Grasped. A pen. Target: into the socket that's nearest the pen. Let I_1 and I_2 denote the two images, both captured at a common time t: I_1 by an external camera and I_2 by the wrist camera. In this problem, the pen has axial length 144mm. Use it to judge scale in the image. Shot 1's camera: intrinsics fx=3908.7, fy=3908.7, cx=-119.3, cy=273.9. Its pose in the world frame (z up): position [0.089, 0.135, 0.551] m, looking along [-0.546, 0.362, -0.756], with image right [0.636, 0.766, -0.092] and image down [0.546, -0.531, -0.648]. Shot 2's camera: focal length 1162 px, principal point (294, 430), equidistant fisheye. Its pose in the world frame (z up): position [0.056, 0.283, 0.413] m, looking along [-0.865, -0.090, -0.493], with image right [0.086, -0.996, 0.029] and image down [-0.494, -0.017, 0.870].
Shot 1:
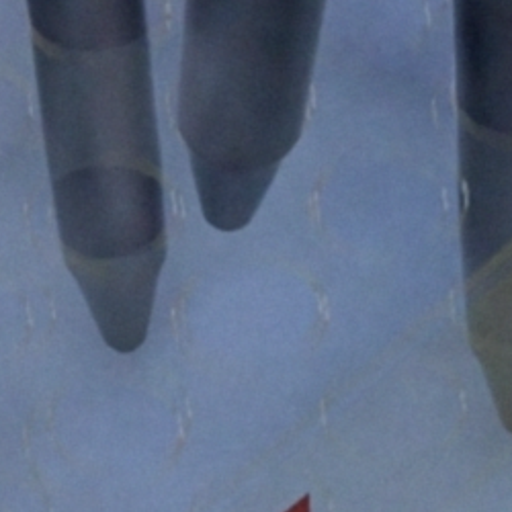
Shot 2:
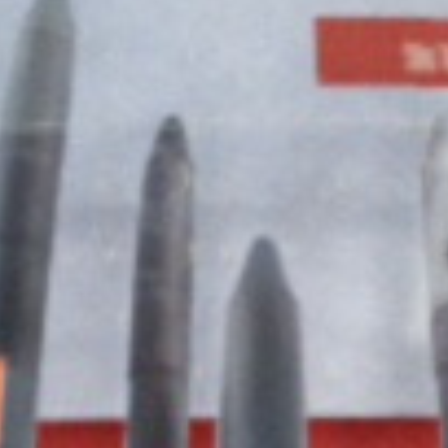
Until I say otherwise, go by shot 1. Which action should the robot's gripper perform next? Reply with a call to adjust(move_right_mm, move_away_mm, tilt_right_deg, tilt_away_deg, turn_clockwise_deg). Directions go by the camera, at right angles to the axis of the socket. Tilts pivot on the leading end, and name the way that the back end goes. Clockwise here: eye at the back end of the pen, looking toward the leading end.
adjust(1.7, -1.9, -6, 4, 0)
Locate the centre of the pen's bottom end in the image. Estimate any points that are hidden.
(226, 220)
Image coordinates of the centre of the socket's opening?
(250, 310)
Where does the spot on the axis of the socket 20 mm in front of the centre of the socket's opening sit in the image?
(245, 147)
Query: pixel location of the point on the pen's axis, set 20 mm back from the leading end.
(246, 63)
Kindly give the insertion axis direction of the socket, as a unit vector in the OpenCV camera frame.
[0.09, 0.65, 0.76]
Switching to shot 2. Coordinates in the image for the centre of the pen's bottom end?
(263, 241)
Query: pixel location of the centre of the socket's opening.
(263, 181)
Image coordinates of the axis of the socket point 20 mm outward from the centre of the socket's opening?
(265, 293)
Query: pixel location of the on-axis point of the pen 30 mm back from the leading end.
(262, 411)
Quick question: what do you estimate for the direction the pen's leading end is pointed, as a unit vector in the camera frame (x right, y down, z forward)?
[-0.01, -0.80, 0.59]
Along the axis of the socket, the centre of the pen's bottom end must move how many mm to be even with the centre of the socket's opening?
9.1 mm
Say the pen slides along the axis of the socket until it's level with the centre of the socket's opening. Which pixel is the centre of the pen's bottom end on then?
(262, 192)
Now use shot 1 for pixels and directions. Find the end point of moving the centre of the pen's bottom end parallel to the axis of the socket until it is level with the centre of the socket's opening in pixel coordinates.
(229, 292)
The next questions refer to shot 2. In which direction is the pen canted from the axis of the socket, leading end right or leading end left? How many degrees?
right, 1.0°
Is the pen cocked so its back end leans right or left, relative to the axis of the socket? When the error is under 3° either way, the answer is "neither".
neither
